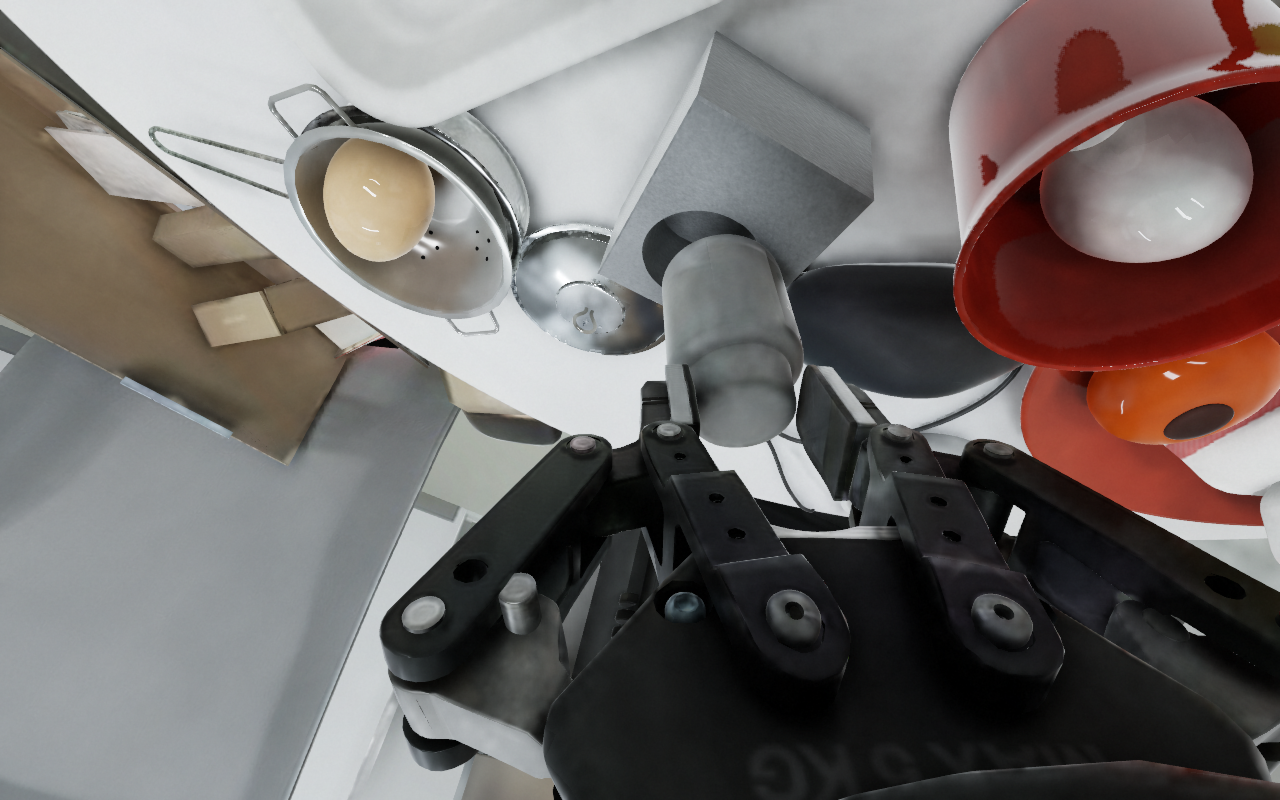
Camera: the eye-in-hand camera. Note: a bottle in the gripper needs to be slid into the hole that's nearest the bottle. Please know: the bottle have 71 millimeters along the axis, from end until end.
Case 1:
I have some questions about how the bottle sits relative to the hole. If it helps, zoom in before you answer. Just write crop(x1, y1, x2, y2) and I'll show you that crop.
crop(560, 50, 980, 470)
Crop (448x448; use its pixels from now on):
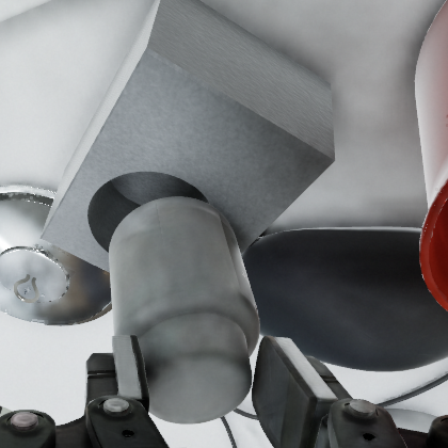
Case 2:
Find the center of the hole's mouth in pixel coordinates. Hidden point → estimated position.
(149, 222)
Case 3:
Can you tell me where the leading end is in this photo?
(170, 247)
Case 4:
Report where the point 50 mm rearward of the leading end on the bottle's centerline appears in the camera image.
(187, 338)
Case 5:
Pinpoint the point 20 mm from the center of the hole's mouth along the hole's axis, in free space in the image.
(141, 261)
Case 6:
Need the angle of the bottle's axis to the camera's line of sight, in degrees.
32 degrees
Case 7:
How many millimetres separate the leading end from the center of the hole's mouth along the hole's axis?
5.8 mm
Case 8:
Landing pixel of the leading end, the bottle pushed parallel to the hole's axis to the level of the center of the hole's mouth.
(172, 236)
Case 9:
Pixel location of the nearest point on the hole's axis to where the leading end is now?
(147, 233)
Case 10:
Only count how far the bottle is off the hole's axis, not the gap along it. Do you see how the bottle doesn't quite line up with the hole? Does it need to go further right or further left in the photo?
It needs to go further left.
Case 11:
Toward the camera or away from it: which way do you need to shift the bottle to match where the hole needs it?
Toward
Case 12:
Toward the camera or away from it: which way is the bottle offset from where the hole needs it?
Away
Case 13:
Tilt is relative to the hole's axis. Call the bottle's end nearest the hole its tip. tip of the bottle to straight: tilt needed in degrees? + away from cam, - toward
-12°
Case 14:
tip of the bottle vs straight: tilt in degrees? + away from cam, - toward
+12°
